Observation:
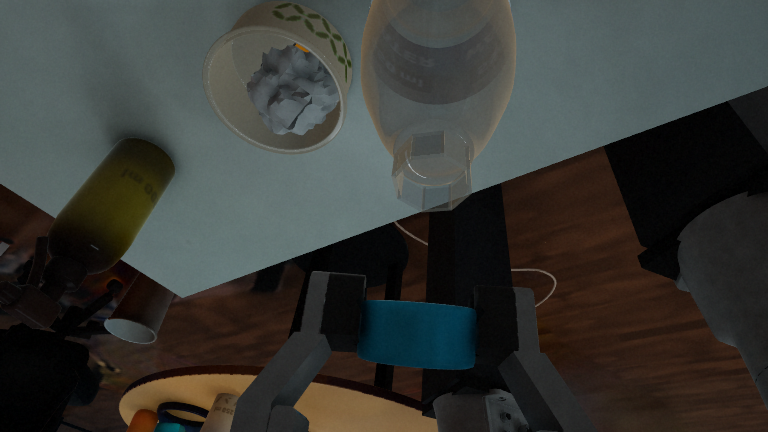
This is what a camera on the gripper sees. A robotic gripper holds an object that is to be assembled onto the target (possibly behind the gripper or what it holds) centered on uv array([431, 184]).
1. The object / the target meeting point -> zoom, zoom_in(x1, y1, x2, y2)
zoom_in(270, 122, 580, 432)
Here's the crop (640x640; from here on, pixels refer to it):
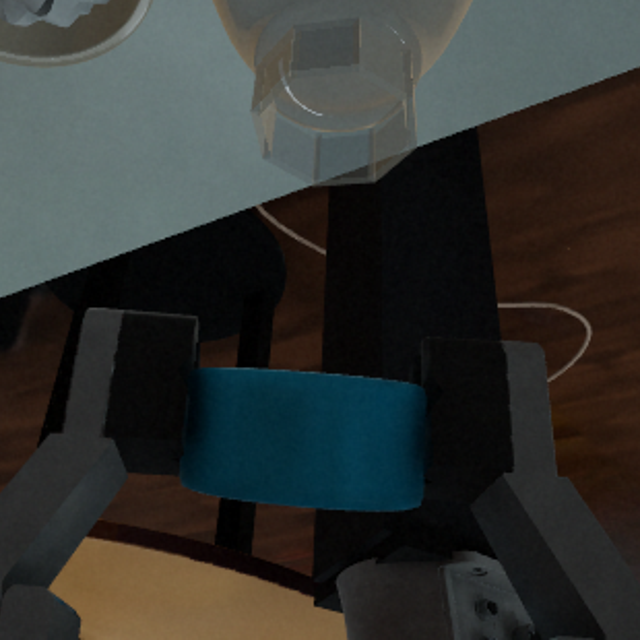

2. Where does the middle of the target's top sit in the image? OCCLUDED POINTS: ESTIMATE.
(334,129)

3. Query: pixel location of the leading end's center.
(306,377)

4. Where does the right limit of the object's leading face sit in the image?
(426,386)

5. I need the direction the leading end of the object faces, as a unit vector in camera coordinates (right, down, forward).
[0.08, -0.97, 0.23]

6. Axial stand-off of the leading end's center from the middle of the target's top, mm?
37.0 mm

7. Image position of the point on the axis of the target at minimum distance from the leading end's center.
(325,334)

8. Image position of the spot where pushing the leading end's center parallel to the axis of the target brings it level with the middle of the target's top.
(317,175)

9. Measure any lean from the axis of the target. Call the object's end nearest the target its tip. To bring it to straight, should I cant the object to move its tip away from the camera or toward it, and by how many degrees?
Tip away from the camera, 29.4°

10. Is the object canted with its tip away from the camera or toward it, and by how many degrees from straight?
Tip toward the camera, 29.4°

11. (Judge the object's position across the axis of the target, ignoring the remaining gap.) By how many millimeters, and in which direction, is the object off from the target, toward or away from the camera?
10.1 mm away from the camera

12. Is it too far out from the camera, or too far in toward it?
Too far out from the camera, 10.1 mm.

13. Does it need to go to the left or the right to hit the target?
right

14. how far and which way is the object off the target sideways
2.2 mm left
